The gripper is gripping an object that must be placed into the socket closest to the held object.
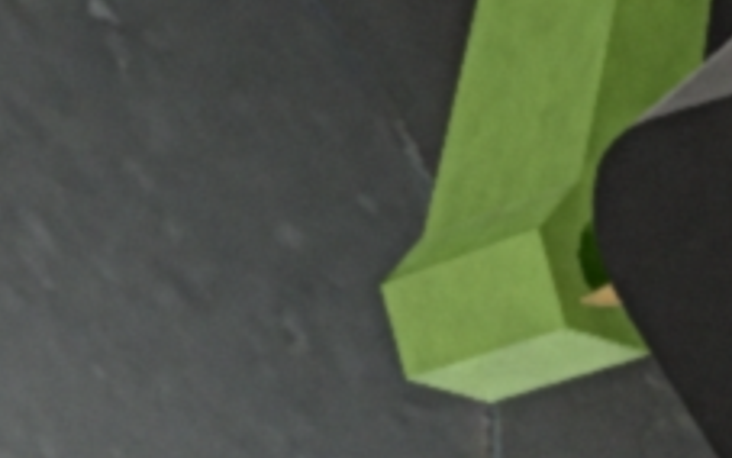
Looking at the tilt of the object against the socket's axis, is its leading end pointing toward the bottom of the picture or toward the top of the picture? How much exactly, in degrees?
Unclear from this view: somewhere between 11 deg up and 19 deg down. I'd look again from closer, or from another side.
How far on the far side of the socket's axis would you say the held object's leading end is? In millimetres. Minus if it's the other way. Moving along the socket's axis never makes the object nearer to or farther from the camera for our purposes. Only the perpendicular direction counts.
-6.3
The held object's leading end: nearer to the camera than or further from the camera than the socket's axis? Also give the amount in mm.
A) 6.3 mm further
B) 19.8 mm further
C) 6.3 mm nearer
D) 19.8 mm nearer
C
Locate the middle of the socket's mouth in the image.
x=622, y=256
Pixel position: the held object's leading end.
x=582, y=301
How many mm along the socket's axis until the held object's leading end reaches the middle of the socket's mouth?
1.0 mm
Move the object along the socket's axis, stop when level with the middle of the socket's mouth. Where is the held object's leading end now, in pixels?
x=576, y=303
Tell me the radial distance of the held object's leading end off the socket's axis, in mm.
6.9
